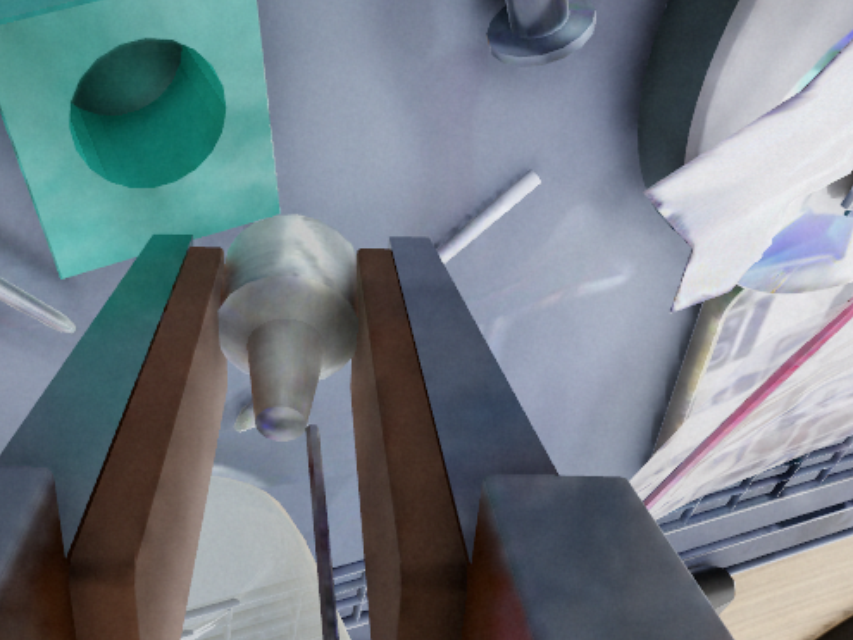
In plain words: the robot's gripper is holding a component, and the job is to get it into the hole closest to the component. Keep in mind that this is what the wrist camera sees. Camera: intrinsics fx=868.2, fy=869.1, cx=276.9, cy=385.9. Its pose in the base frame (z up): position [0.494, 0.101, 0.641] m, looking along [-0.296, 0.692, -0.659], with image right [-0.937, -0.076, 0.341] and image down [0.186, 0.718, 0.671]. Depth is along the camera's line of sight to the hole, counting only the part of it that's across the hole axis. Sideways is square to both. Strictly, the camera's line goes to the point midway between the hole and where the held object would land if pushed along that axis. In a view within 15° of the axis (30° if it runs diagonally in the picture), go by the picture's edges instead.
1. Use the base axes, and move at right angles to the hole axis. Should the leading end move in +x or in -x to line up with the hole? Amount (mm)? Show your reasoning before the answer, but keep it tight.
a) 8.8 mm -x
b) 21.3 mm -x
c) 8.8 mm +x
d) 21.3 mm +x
Move right ≈ -4.7 mm, along [-0.89, -0.45, 0.00]
Move away from the camera ≈ -10.3 mm, along [-0.45, 0.89, 0.00]
x: -4.7 × -0.89 + -10.3 × -0.45 = 8.8 mm
Answer: c
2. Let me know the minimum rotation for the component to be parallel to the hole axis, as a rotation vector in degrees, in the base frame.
[1, -23, 0]
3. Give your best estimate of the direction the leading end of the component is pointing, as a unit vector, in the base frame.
[-0.39, -0.02, -0.92]
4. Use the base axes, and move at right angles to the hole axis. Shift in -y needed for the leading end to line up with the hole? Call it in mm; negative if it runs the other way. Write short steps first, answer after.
Move right ≈ -4.7 mm, along [-0.89, -0.45, 0.00]
Move away from the camera ≈ -10.3 mm, along [-0.45, 0.89, 0.00]
y: -4.7 × -0.45 + -10.3 × 0.89 = -7.1 mm
Answer: 7.1
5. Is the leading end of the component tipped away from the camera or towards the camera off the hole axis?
Away
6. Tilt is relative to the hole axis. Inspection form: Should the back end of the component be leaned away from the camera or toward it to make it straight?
The back end should be leaned 10° away from the camera.
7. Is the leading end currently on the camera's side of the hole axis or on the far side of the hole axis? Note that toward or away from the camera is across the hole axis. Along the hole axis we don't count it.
Far side
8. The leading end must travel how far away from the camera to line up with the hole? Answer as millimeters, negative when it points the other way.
-10.3
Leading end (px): (291, 271)
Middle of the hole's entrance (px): (149, 117)
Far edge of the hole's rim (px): (185, 177)
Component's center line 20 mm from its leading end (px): (280, 426)
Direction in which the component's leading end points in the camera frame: [0.06, -0.71, 0.70]
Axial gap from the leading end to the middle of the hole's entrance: 19.3 mm
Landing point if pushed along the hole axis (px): (230, 169)
